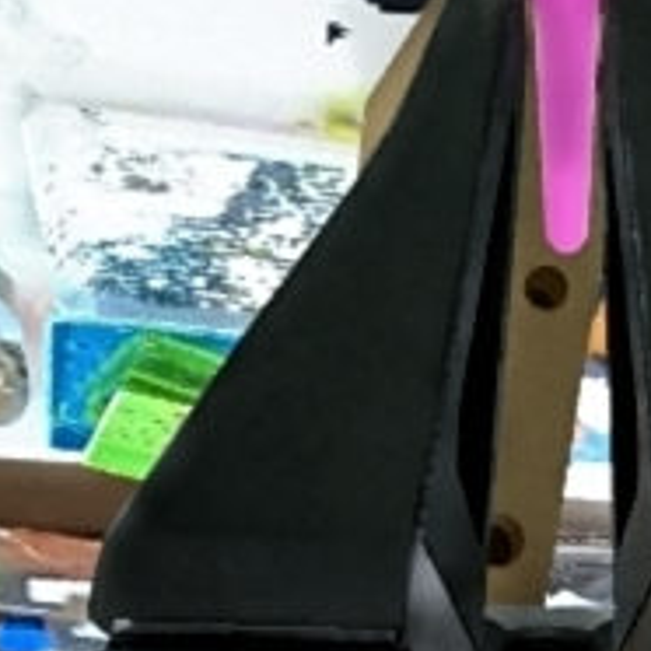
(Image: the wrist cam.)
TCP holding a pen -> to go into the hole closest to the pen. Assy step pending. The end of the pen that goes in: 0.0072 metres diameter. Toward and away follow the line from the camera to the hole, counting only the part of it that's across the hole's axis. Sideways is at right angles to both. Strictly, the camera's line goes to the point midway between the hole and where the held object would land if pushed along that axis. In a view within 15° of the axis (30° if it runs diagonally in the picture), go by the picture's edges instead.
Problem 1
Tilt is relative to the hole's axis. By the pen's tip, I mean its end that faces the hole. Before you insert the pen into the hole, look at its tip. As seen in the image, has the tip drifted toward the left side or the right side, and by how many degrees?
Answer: The right side, 8 degrees
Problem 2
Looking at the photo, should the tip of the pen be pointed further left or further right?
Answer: It should be pointed further left.
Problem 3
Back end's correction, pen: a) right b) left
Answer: a
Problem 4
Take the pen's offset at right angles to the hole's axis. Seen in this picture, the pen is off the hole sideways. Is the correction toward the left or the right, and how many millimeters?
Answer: Toward the right, 1.4 mm
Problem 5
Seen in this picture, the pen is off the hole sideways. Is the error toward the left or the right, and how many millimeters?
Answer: Toward the left, 1.4 mm
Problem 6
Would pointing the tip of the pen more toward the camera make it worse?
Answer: No
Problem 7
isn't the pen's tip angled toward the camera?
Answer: no
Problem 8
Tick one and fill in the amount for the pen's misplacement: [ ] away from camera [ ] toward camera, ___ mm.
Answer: Away from camera, 2.0 mm
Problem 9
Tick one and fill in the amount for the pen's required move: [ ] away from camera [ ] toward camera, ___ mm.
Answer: Toward camera, 2.0 mm
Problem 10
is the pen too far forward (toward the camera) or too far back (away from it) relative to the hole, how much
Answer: too far back, 2.0 mm
